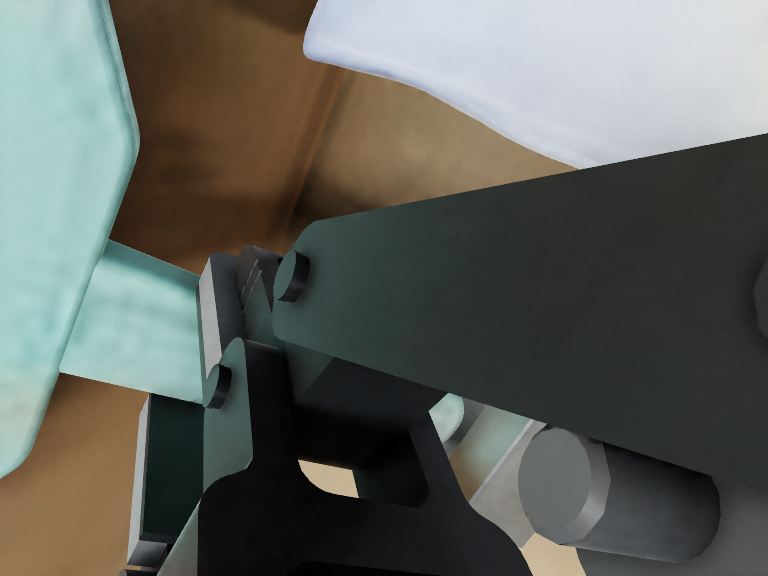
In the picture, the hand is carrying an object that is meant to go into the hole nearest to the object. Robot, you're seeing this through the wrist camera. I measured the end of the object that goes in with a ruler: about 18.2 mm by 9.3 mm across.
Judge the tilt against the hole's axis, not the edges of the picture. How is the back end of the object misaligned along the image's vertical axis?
Tilted up
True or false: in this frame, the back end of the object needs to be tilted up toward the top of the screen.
False
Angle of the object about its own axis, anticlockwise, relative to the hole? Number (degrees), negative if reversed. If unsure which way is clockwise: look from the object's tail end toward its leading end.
+4
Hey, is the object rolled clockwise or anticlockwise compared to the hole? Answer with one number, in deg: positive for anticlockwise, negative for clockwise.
+4
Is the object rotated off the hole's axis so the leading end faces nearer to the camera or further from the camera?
Further
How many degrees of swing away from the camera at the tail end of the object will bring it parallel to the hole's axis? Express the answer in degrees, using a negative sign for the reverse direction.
+2
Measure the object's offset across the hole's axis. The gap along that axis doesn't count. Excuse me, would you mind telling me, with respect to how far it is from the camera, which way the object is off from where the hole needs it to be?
Too near the camera
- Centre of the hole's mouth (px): (457,418)
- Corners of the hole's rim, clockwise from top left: (471,370), (488,402), (442,467), (429,433)
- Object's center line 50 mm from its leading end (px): (245,355)
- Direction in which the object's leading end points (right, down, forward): [0.84, 0.33, 0.43]
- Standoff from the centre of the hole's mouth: 3 mm
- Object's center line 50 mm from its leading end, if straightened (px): (240,361)
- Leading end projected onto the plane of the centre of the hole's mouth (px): (462,421)
